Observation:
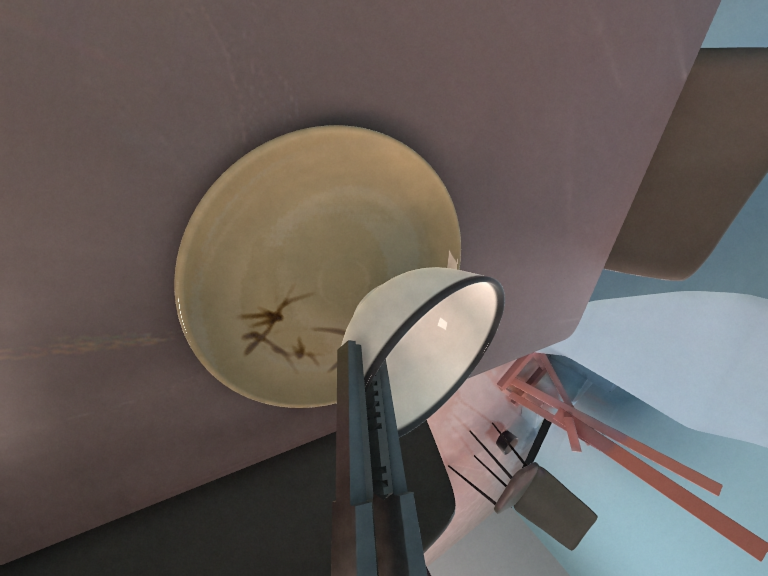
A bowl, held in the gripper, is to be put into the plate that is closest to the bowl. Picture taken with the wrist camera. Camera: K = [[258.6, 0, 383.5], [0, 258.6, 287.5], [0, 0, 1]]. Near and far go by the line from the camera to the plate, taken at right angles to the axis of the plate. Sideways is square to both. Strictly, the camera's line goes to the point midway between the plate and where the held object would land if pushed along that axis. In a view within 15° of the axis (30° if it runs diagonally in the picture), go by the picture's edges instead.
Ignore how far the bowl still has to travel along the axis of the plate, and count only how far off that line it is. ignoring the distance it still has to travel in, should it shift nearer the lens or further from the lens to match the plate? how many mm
nearer the lens, 19 mm
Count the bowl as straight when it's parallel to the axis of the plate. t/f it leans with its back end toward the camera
false
